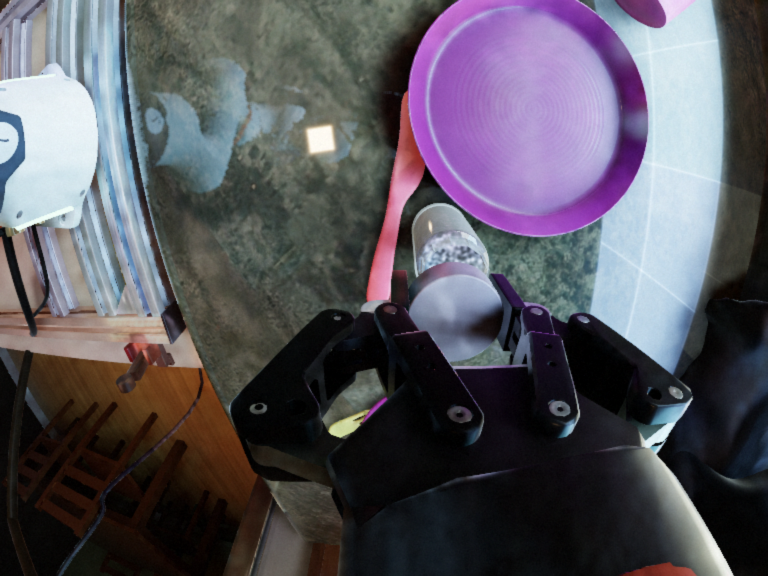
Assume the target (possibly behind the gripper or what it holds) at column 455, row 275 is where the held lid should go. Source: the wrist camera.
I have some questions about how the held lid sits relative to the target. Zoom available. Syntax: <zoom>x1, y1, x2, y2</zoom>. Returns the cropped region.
<zoom>360, 220, 530, 390</zoom>
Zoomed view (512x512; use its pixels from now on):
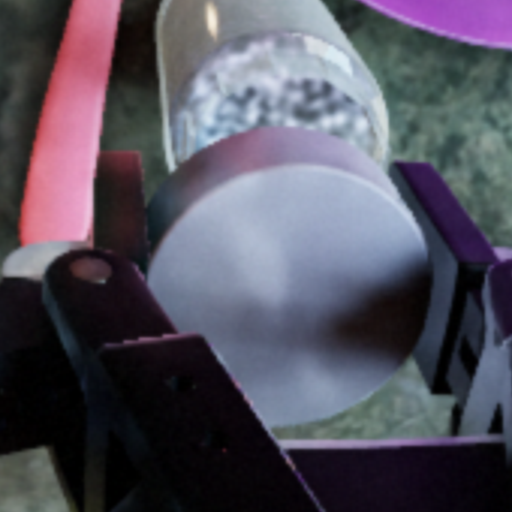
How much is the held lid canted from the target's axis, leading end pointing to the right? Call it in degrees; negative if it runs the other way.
-2.0
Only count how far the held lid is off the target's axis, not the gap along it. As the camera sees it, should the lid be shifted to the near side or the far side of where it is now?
the near side
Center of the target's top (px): [287, 168]
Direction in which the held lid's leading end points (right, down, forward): [0.02, -0.41, 0.91]
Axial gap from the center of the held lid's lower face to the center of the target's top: 26.2 mm
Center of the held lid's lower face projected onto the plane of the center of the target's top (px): [255, 186]
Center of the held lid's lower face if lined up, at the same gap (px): [310, 236]
